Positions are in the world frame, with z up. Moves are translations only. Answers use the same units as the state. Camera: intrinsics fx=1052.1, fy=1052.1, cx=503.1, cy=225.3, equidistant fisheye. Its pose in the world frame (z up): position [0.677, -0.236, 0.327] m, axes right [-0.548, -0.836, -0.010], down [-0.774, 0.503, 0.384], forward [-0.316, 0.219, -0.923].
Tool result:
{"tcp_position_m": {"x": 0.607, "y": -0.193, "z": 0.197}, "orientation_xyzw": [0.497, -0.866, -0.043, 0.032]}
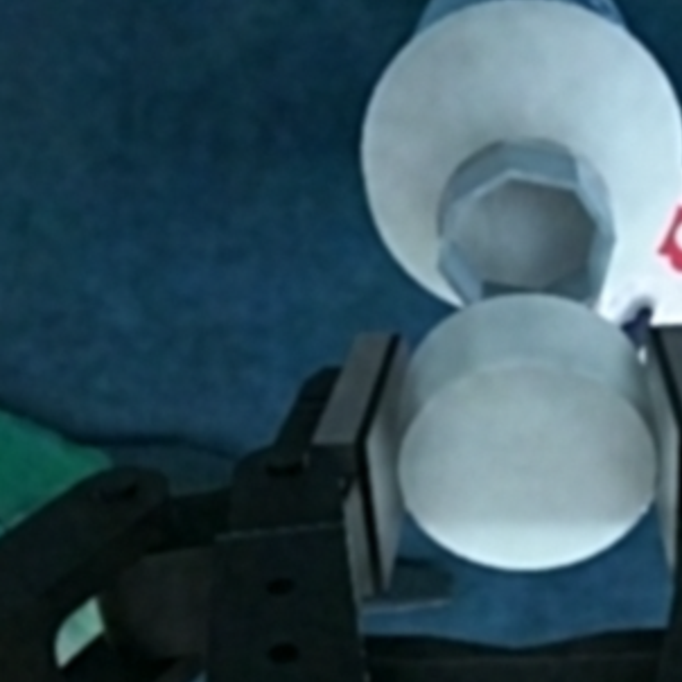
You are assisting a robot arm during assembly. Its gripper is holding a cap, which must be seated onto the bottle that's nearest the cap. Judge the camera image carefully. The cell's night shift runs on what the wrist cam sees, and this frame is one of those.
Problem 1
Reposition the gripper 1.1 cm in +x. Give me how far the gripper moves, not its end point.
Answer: {"x": 0.011, "y": 0.000, "z": 0.000}
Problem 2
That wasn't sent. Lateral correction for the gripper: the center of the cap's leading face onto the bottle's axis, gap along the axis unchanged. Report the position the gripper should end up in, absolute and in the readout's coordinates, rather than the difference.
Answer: {"x": 0.615, "y": -0.199, "z": 0.197}
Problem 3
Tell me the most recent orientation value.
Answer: [0.497, -0.866, -0.043, 0.032]
